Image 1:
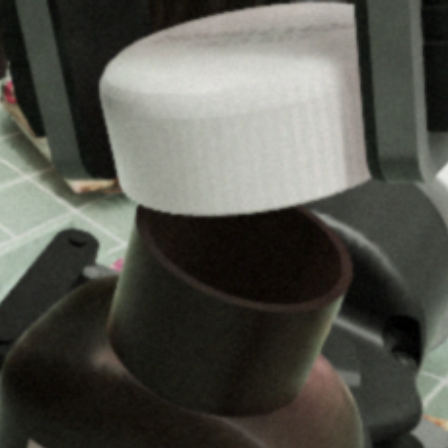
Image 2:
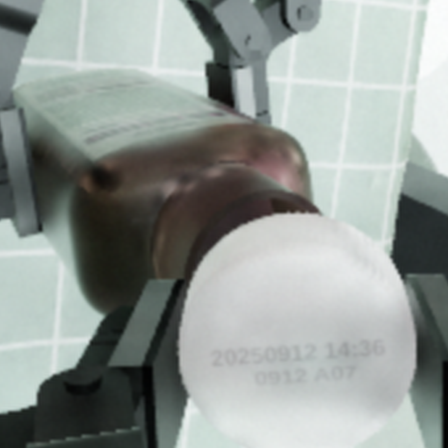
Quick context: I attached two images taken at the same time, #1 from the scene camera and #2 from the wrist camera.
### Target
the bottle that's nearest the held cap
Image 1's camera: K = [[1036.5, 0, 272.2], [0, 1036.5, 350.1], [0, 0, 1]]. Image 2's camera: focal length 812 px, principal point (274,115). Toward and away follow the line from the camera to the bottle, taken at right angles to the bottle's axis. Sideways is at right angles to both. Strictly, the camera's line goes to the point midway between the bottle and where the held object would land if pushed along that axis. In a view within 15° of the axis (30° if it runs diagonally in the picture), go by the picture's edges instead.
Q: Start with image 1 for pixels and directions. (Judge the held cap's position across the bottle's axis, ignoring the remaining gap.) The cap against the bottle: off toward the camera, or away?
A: toward the camera

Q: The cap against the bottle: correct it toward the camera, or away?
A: away

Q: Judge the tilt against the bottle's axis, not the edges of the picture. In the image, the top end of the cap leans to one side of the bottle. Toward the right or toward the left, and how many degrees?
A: Toward the left, 27°

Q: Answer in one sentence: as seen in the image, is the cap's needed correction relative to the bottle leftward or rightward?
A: Its needed correction is rightward.

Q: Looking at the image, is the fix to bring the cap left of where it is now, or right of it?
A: The fix is to bring it right.

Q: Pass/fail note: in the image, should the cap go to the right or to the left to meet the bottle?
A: To the right

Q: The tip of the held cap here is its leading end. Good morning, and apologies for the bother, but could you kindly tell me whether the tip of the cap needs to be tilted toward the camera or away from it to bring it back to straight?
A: Away
